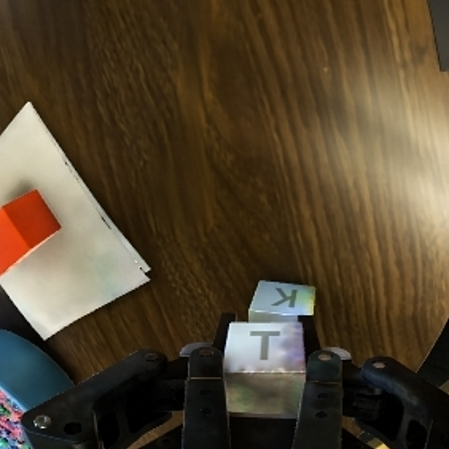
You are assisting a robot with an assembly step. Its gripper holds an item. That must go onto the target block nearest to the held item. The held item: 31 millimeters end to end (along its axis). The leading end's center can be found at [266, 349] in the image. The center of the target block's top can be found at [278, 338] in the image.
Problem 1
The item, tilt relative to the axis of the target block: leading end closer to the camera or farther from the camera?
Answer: Farther

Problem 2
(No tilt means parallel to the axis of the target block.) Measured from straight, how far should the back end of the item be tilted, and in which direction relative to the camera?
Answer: 3°, away from the camera

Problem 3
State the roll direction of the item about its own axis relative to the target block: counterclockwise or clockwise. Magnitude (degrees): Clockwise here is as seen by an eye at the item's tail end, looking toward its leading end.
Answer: Counterclockwise, 3 deg

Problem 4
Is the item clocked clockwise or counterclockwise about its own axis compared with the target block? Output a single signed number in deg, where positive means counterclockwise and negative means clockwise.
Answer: 3

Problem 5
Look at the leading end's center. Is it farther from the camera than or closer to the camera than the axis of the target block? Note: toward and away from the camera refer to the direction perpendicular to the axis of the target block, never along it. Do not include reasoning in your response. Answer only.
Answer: Closer

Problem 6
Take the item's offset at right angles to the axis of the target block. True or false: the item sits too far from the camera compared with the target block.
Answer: False

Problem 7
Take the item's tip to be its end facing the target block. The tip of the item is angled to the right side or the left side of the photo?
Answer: It is angled to the left side.

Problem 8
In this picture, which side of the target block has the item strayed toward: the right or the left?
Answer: It has strayed toward the left.
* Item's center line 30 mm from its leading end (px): [263, 399]
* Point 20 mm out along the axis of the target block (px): [271, 366]
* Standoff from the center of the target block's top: 20 mm
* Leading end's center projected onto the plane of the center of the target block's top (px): [273, 322]
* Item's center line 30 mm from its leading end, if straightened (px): [252, 400]
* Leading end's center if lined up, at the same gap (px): [271, 366]
